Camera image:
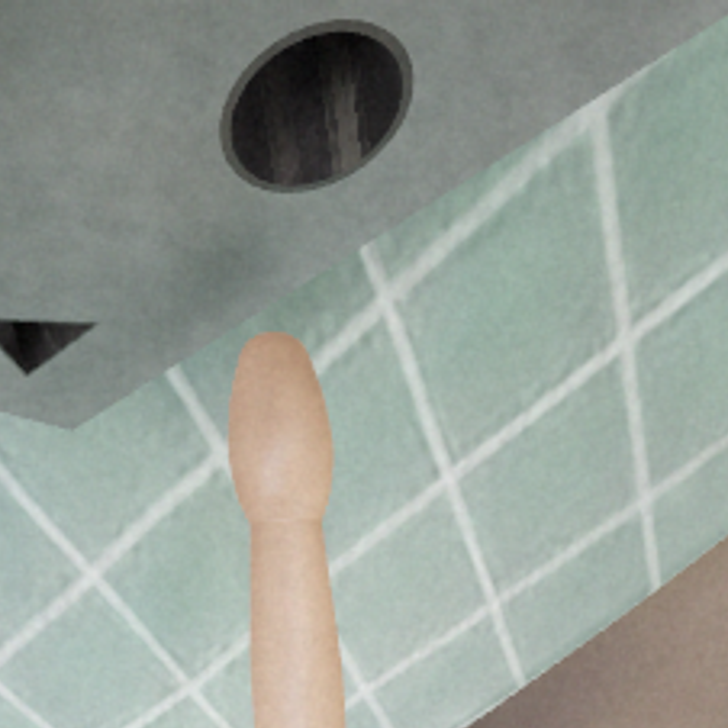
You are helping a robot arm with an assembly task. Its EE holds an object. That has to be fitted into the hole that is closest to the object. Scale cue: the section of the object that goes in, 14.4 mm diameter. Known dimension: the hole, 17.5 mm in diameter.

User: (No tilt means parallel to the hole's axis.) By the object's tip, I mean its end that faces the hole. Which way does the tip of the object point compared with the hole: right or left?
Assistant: Right

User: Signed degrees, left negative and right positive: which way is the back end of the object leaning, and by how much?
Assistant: -8°

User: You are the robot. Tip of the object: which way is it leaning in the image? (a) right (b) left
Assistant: a

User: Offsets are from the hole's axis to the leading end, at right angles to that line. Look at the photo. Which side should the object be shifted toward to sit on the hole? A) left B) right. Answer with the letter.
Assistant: B

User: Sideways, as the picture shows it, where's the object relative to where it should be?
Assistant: Too far left

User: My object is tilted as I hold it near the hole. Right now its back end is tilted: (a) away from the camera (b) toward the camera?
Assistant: a

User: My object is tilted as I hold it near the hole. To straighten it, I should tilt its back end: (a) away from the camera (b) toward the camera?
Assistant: b

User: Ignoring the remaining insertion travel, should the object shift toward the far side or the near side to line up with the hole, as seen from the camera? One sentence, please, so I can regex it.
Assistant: It should shift toward the near side.

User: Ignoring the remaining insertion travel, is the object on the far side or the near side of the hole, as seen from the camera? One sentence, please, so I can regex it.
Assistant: It is on the far side.
